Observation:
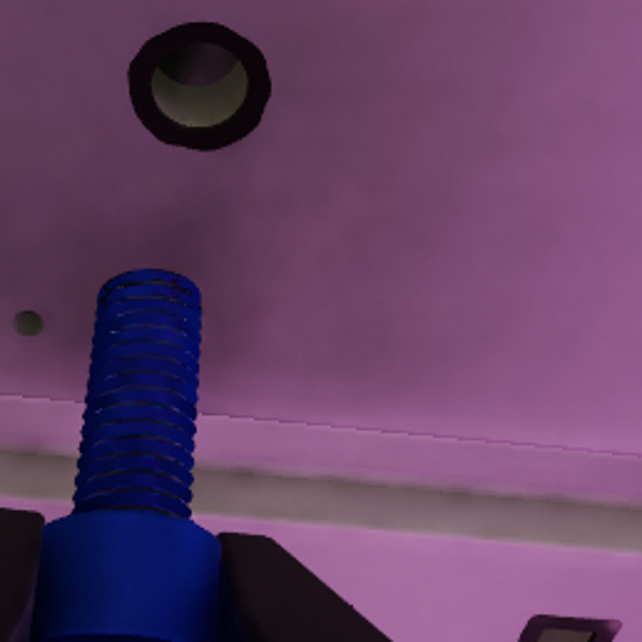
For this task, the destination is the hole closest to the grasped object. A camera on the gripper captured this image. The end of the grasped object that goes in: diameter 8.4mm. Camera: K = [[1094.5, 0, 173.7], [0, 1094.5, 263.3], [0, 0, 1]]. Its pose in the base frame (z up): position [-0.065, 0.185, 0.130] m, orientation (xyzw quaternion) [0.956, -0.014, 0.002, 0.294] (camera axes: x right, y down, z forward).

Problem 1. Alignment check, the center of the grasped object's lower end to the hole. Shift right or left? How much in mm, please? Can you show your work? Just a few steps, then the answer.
Leading end at (150, 297), hole at (199, 88)
Gap along the axis ≈ 21.1 mm
Pushed straight in, it lands at (151, 166)
Its miss has a component of 50.1 px left
Scale that way ≈ 10.79 px/mm
Offset = 50.1 / 10.79 = 4.6 mm
=> 4.6 mm right

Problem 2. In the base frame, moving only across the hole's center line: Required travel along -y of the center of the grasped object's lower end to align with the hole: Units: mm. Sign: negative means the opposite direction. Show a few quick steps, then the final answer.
Move right ≈ 4.6 mm, along [1.00, 0.00, 0.00]
Move farther from the camera ≈ -8.0 mm, along [0.00, -1.00, 0.00]
y: 4.6 × 0.0 + -8.0 × -1.0 = 8.0 mm
=> -8.0

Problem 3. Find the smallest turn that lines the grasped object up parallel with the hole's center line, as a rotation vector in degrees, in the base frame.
[-21, 3, 0]

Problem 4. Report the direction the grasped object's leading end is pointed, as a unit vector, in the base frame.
[0.06, 0.36, -0.93]

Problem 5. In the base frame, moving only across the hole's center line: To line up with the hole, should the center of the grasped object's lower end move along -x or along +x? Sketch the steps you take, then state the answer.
Move right ≈ 4.6 mm, along [1.00, 0.00, 0.00]
Move farther from the camera ≈ -8.0 mm, along [0.00, -1.00, 0.00]
x: 4.6 × 1.0 + -8.0 × 0.0 = 4.6 mm
=> +x

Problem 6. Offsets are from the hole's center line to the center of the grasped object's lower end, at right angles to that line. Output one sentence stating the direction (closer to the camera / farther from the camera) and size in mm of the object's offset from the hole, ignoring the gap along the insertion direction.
The object is 8.0 mm farther from the camera.

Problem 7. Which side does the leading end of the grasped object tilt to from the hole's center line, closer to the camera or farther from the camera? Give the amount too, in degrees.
21° closer

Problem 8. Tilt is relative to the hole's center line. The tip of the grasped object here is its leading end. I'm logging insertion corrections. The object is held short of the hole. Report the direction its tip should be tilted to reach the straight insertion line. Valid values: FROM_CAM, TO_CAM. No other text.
FROM_CAM

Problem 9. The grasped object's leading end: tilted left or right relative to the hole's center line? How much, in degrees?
3° right

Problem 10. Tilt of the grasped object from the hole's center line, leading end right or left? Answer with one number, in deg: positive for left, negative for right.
-3

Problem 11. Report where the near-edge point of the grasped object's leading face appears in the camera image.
(146, 267)

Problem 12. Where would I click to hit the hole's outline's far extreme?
(200, 132)

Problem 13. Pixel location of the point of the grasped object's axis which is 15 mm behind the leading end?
(139, 475)

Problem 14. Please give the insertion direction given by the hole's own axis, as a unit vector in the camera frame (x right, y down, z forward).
[-0.01, -0.56, 0.83]

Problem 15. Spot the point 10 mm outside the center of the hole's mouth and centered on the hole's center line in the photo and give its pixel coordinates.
(203, 139)

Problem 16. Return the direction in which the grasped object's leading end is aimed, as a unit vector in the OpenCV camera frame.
[0.04, -0.82, 0.57]

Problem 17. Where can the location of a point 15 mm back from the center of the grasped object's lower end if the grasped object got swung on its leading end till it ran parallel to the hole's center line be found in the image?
(148, 428)
